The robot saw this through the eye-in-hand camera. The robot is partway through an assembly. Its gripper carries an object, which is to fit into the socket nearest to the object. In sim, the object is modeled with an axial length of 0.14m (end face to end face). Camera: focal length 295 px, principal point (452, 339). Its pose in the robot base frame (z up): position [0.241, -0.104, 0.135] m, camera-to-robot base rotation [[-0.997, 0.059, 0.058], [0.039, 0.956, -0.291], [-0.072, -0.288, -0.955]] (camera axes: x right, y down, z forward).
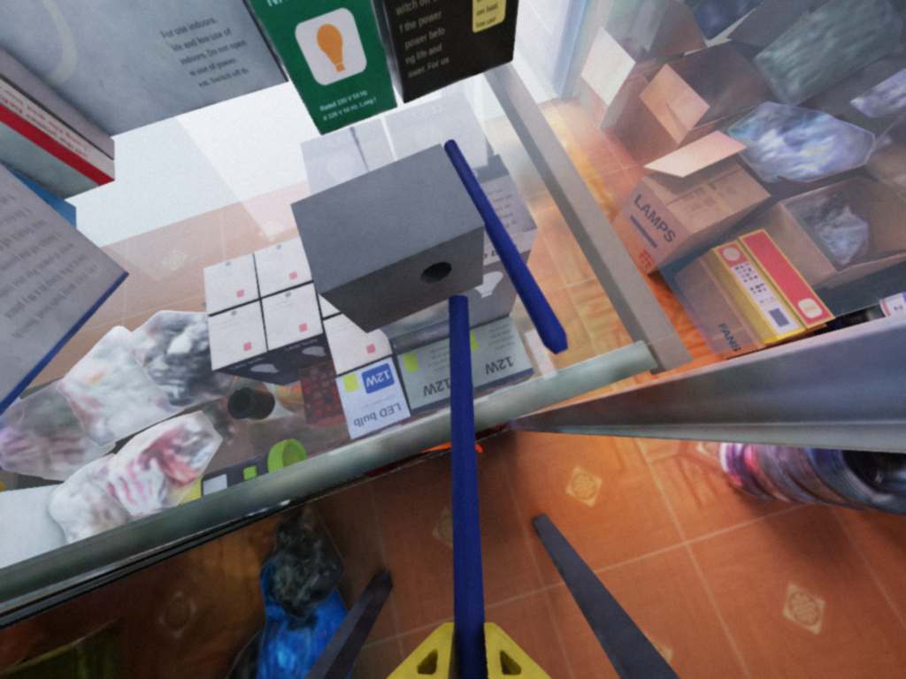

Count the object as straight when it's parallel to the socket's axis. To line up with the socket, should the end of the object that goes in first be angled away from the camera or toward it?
away

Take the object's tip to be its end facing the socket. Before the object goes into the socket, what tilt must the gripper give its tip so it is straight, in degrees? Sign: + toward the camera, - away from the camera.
-2°
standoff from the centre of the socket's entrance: 13 mm

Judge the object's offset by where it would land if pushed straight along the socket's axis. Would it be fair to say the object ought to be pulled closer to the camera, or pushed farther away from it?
pulled

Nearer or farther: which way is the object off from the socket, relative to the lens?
Farther
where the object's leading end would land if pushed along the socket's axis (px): (445, 271)

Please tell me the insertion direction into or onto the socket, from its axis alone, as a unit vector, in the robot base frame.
[0.35, -0.94, 0.00]

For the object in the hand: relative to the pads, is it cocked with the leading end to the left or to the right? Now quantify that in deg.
right, 1 deg
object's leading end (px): (458, 298)

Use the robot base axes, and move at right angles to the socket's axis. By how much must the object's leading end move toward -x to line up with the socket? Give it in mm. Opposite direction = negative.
-4
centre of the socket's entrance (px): (436, 273)

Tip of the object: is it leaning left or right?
Right.

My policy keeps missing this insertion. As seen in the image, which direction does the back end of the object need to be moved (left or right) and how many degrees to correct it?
Right, 22 degrees

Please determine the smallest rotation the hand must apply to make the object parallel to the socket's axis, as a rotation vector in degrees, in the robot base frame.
[4, 2, 22]
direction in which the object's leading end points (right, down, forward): [-0.03, -0.98, 0.21]
